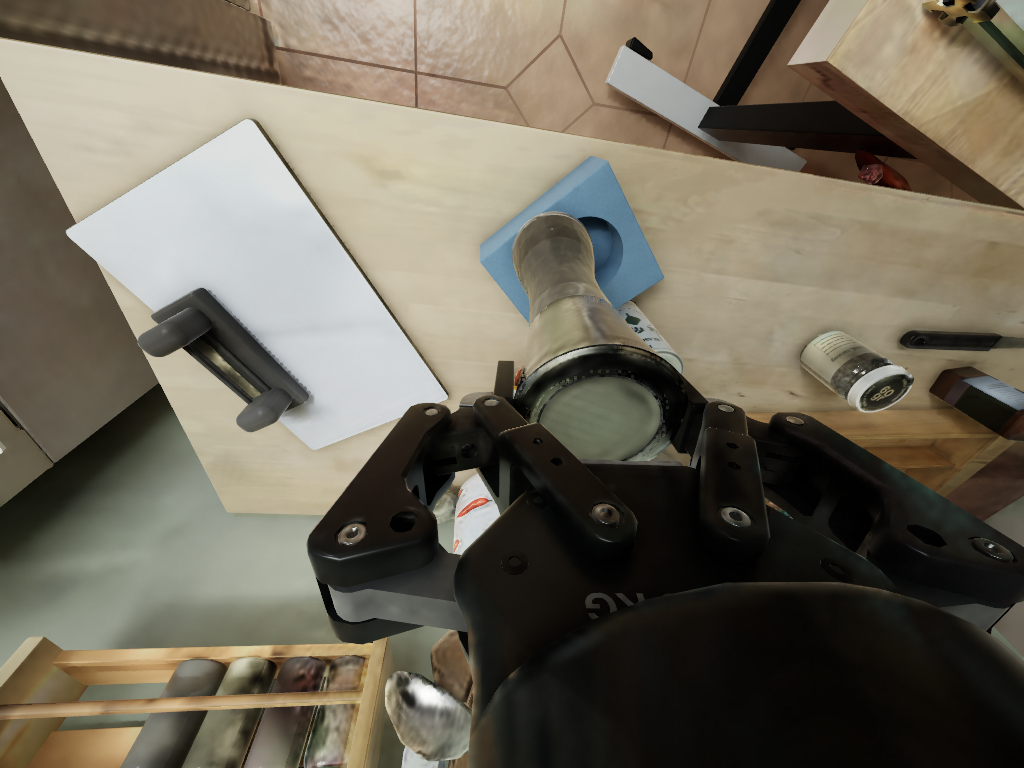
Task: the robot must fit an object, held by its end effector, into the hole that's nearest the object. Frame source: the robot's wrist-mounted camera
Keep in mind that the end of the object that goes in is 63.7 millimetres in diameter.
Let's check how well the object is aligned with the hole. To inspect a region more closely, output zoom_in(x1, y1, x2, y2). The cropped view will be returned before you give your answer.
zoom_in(380, 170, 740, 530)
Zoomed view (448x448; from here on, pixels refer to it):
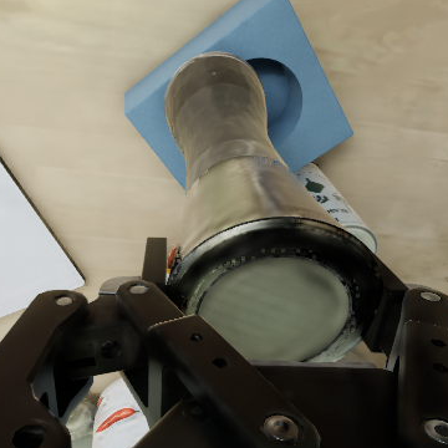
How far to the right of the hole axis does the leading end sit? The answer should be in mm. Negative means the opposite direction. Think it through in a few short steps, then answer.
Leading end at (214, 106), hole at (255, 109)
Gap along the axis ≈ 15.7 mm
Pushed straight in, it lands at (210, 98)
Its miss has a component of 45.9 px left
Scale that way ≈ 1.49 px/mm
Offset = 45.9 / 1.49 = 30.8 mm
Answer: -30.8
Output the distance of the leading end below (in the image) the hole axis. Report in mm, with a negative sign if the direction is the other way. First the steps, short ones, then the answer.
Leading end at (214, 106), hole at (255, 109)
Gap along the axis ≈ 15.7 mm
Pushed straight in, it lands at (210, 98)
Its miss has a component of 11.6 px toward the top of the picture
Scale that way ≈ 1.55 px/mm
Offset = 11.6 / 1.55 = 7.5 mm
Answer: -7.5
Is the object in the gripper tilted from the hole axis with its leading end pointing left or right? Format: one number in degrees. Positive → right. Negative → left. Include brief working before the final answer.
Leading end at (214, 106)
50 mm back along its center line: (221, 135)
If it were straight, that would be at (228, 133)
The difference has a component of 6.5 px left
At about 1.84 px/mm, that's 6.5 / 1.84 = 3.5 mm
Its back end leans asin(3.5 / 50) = 4° that way, so its leading end points right
Answer: 4
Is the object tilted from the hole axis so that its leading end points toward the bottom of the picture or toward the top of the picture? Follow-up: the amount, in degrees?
Up, 1°
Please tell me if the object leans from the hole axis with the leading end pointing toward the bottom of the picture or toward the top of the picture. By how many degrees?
Up, 1°
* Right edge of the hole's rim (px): (302, 108)
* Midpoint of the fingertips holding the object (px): (248, 258)
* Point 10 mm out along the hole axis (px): (258, 114)
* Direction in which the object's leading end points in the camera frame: [0.01, -0.60, 0.80]
